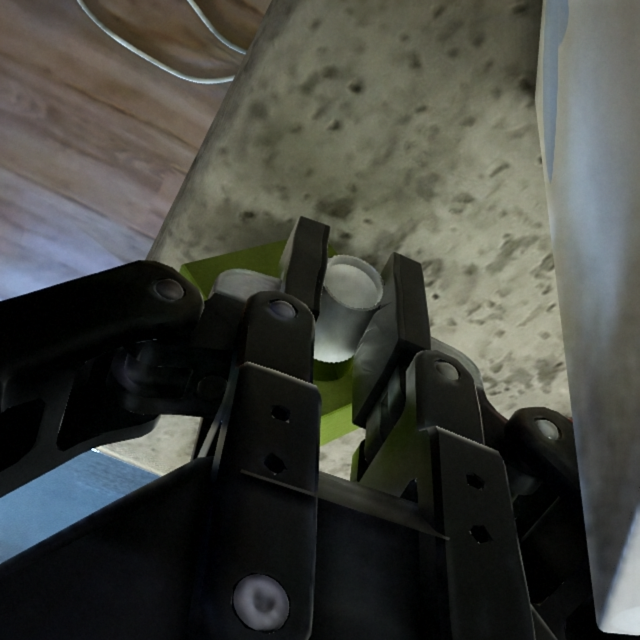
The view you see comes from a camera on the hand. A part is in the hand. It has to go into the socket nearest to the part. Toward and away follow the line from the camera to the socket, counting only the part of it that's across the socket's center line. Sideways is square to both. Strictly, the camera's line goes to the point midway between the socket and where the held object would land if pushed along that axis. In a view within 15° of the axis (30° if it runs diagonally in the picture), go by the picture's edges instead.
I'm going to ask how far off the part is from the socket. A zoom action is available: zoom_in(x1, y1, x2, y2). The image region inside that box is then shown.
zoom_in(200, 220, 420, 440)
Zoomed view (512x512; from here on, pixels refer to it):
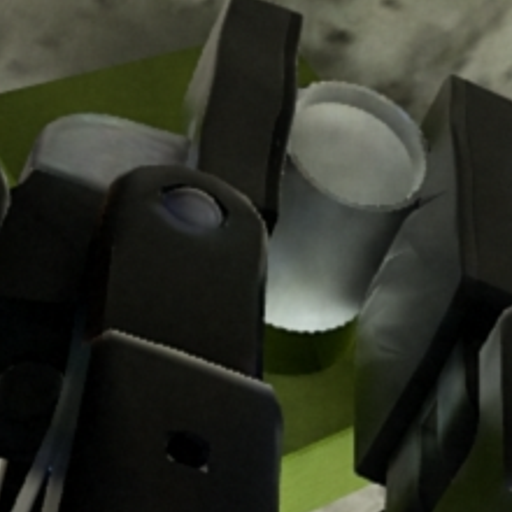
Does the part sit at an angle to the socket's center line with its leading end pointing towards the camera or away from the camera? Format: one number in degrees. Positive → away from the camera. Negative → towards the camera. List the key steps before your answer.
Leading end at (286, 256)
10 mm back along its center line: (323, 196)
If it were straight, that would be at (323, 190)
The difference has a component of 4.9 px towards the camera
At about 7.35 px/mm, that's 4.9 / 7.35 = 0.7 mm
Its tail end leans asin(0.7 / 10) = 4° that way, so its leading end points away from the camera
Answer: 4
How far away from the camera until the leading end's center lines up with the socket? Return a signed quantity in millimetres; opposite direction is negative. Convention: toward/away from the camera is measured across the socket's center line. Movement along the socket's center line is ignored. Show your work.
Leading end at (286, 256), socket at (267, 294)
Gap along the axis ≈ 8.9 mm
Pushed straight in, it lands at (255, 309)
Its miss has a component of 18.9 px towards the camera
Scale that way ≈ 7.24 px/mm
Offset = 18.9 / 7.24 = 2.6 mm
Answer: 2.6
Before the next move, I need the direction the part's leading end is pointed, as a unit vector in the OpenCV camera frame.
[-0.34, 0.56, 0.75]
